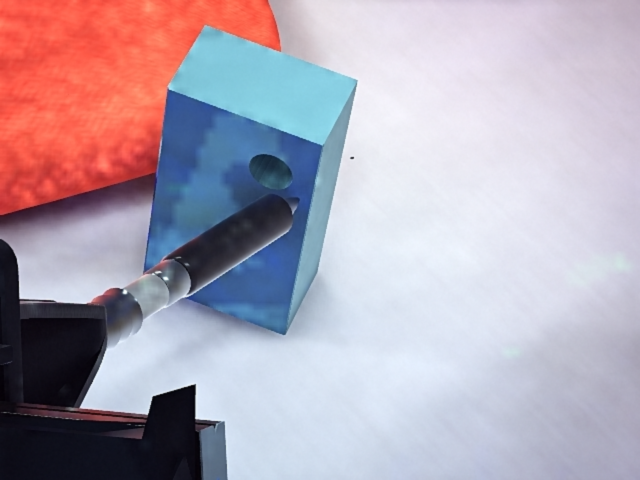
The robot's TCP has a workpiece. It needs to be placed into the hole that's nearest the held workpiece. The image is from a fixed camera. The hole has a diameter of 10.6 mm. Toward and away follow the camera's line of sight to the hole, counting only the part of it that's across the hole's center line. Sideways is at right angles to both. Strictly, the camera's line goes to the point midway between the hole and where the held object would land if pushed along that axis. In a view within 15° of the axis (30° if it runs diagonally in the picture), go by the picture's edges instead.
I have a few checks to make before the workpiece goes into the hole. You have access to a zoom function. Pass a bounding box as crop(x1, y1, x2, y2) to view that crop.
crop(160, 90, 410, 340)
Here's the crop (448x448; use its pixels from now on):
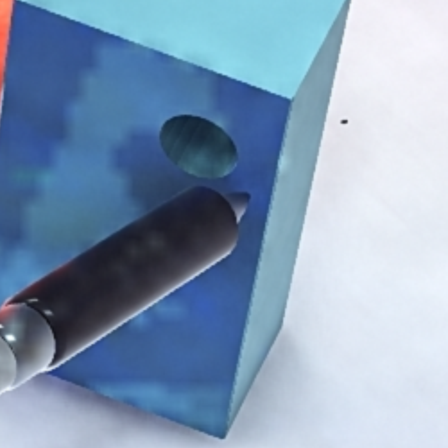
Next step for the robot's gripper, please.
Swing the workpiece's tail end 17° to the right and 15° further from the camera, pivoting on its leading end. Move the workpiece 8.5 mm to the left and 3.0 mm nearer to the camera. Then push it straight in.
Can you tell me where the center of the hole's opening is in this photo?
(198, 146)
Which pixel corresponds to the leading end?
(247, 195)
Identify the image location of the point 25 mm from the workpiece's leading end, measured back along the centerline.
(145, 260)
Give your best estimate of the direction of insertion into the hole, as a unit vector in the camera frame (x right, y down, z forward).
[0.34, -0.67, 0.66]
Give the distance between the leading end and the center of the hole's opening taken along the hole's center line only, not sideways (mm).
0.8
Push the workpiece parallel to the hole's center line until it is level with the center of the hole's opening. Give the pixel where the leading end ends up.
(249, 191)
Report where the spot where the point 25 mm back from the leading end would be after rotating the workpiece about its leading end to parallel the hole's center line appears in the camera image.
(176, 328)
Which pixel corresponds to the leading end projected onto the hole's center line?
(196, 150)
